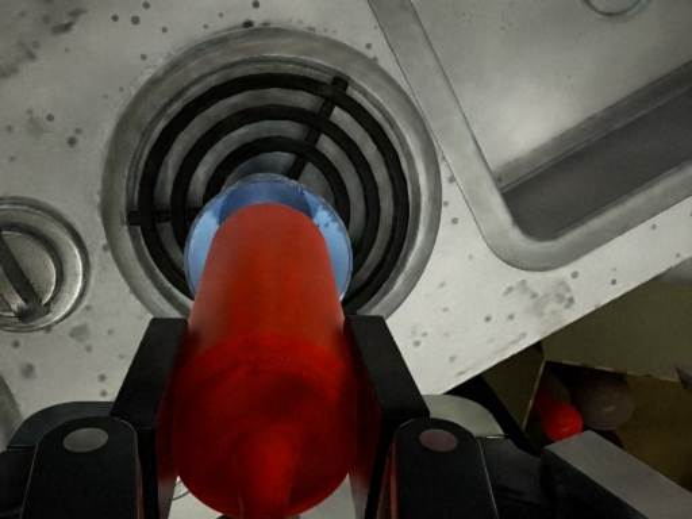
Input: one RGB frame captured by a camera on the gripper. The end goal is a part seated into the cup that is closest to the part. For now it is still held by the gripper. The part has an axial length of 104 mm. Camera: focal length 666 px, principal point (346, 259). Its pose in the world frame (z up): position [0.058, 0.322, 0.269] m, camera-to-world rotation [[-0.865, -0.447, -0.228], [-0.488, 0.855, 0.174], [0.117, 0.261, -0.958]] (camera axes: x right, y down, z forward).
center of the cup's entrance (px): (269, 262)
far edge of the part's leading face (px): (270, 312)
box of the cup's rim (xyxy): [187, 183, 348, 336]
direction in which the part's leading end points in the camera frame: [-0.10, -0.34, 0.93]
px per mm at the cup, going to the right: 3.5
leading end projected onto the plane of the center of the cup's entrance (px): (269, 255)

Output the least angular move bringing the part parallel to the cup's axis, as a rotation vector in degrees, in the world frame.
[5, 2, 0]

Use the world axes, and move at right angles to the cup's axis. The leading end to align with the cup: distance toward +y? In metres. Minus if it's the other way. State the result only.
0.0017

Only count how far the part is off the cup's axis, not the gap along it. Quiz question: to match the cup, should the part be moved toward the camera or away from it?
Away from it

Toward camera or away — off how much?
2.1 mm toward the camera.

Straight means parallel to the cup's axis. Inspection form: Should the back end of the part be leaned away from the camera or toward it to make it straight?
The back end should be leaned 5° toward the camera.

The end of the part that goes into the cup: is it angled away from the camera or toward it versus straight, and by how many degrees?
Toward the camera, 5°

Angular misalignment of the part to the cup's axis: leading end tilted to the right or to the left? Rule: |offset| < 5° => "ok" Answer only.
ok

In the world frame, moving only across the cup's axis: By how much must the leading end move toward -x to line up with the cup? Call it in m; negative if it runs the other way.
0.0011

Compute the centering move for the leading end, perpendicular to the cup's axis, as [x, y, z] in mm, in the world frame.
[-1.1, 1.7, 0.0]
